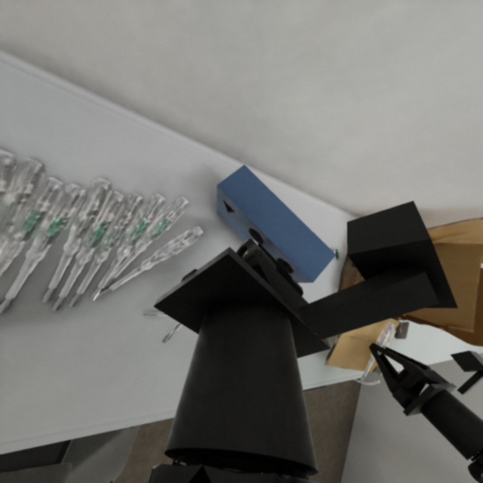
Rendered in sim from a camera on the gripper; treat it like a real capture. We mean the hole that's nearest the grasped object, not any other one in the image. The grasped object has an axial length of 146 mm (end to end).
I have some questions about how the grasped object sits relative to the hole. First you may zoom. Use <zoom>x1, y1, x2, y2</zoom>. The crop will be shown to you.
<zoom>220, 180, 320, 280</zoom>
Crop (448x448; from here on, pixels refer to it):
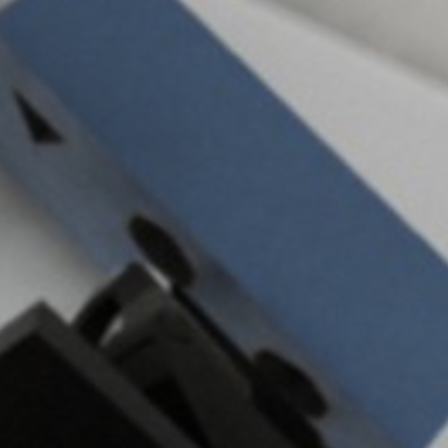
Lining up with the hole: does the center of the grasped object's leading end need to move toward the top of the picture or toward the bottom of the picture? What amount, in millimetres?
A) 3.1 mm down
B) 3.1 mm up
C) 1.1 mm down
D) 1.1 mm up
B
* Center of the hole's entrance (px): (161, 251)
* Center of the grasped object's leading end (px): (155, 274)
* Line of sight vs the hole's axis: 69°
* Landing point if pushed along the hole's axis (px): (169, 260)
